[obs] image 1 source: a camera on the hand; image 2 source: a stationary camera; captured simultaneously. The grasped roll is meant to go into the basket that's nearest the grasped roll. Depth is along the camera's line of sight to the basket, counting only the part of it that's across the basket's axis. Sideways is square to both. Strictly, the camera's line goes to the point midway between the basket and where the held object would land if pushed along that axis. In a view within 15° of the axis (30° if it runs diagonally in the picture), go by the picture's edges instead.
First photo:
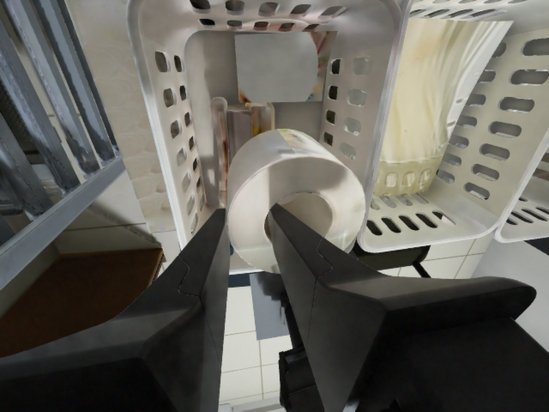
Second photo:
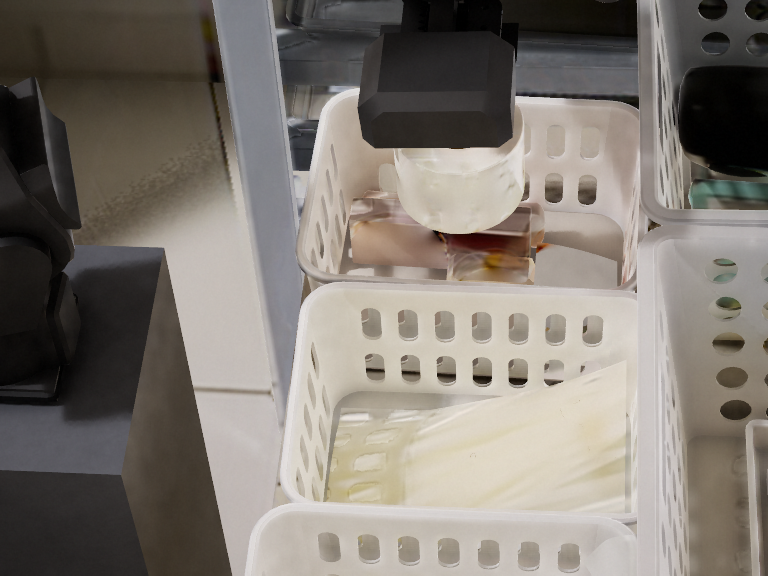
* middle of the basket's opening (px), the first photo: (275, 168)
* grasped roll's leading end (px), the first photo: (280, 182)
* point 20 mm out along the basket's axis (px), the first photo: (281, 182)
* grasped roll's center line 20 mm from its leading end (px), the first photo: (287, 199)
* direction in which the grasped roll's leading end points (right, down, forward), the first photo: [-0.17, -0.51, 0.84]
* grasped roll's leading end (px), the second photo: (460, 184)
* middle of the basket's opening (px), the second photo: (476, 186)
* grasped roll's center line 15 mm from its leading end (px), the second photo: (459, 163)
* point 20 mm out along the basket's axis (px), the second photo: (476, 158)
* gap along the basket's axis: 3.8 mm
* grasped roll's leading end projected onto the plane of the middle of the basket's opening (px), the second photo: (460, 190)
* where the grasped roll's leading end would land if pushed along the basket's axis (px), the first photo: (279, 179)

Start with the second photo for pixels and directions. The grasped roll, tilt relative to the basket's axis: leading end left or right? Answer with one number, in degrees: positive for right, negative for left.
1

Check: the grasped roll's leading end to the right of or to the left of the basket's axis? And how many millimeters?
7.6 mm left

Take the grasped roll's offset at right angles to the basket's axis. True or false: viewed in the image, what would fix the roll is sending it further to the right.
True

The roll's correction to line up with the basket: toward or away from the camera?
Away

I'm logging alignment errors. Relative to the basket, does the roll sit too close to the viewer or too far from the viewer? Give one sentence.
It sits too close to the viewer.
